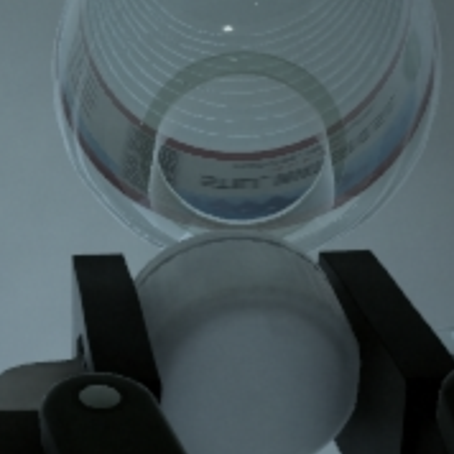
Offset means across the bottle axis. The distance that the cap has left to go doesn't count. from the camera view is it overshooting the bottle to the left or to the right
to the left

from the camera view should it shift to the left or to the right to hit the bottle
to the right

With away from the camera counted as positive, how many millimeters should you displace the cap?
-14.3 mm

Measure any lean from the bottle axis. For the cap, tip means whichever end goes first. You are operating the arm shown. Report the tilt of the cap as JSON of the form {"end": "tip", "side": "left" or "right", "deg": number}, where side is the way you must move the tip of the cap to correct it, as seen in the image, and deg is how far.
{"end": "tip", "side": "right", "deg": 10}

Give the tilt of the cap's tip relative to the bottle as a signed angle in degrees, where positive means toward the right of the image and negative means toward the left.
-10°
